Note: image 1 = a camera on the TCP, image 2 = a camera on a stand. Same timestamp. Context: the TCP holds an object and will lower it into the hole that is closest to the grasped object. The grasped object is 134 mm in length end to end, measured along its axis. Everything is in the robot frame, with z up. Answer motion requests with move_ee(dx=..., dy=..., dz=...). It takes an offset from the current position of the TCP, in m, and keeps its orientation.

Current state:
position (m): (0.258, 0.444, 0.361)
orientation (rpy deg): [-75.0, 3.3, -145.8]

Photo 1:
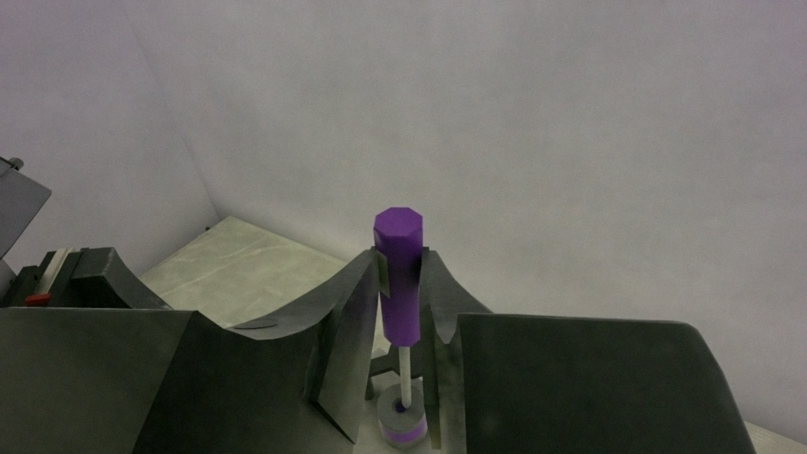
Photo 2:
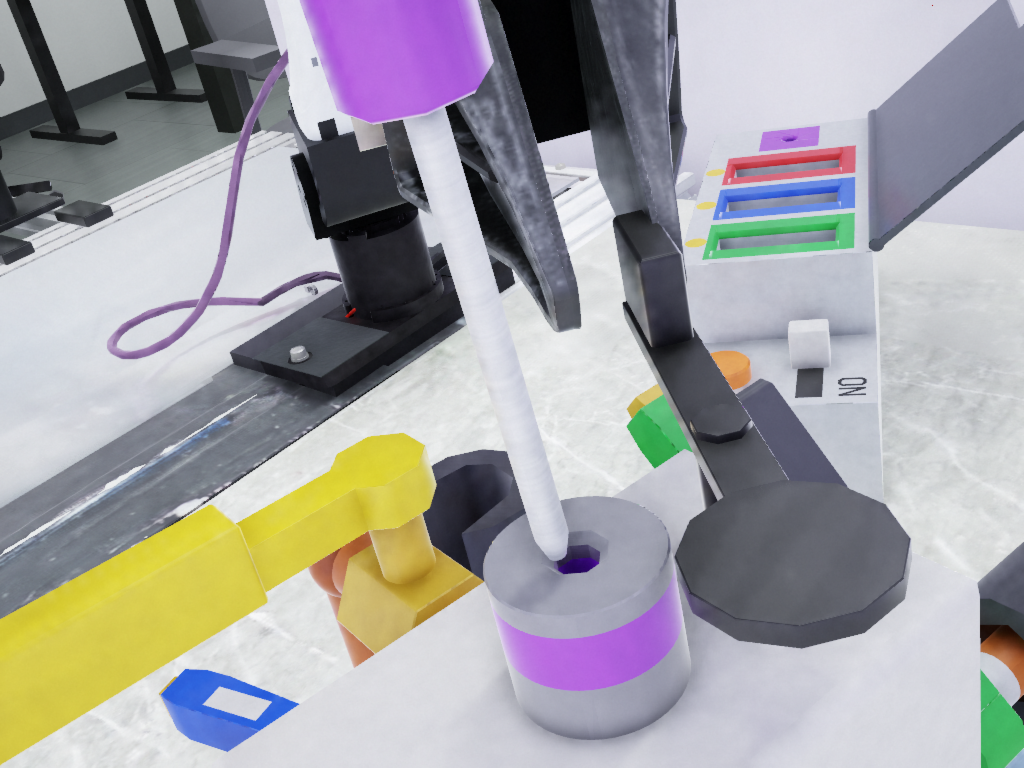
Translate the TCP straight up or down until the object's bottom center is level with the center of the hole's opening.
move_ee(dx=0.000, dy=0.000, dz=-0.002)

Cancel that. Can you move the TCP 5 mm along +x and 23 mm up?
move_ee(dx=0.005, dy=0.000, dz=0.023)
